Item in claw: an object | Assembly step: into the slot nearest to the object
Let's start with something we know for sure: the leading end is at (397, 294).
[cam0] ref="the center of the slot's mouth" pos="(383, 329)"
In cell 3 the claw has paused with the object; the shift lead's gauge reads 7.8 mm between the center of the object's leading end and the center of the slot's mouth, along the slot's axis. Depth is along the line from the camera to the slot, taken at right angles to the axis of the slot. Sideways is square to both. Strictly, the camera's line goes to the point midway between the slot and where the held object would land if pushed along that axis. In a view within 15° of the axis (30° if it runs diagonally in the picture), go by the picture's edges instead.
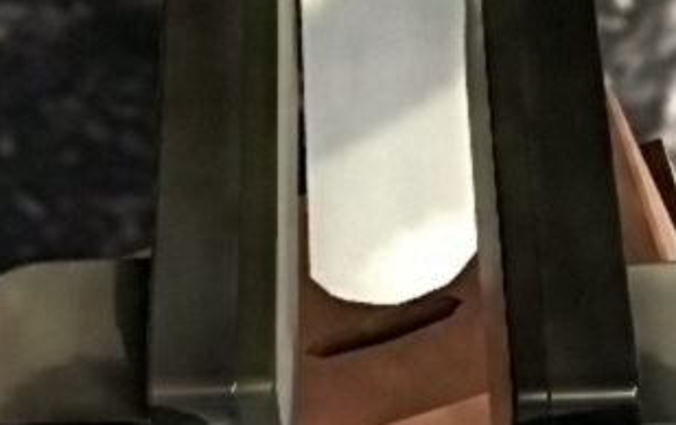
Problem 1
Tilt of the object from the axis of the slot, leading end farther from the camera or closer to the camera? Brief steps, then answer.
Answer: Leading end at (397, 294)
30 mm back along its center line: (379, 94)
If it were straight, that would be at (262, 77)
The difference has a component of 64.9 px closer to the camera
At about 10.83 px/mm, that's 64.9 / 10.83 = 6.0 mm
Its back end leans asin(6.0 / 30) = 12° that way, so its leading end points farther from the camera
So: Farther
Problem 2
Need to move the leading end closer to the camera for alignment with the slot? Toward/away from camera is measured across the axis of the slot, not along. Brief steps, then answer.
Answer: Leading end at (397, 294), slot at (383, 329)
Gap along the axis ≈ 7.8 mm
Pushed straight in, it lands at (428, 343)
Its miss has a component of 36.1 px closer to the camera
Scale that way ≈ 10.23 px/mm
Offset = 36.1 / 10.23 = 3.5 mm
So: No
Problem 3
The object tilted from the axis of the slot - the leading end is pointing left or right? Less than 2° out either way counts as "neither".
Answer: Left
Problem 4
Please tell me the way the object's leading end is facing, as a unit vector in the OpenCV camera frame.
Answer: [0.13, 0.61, 0.78]
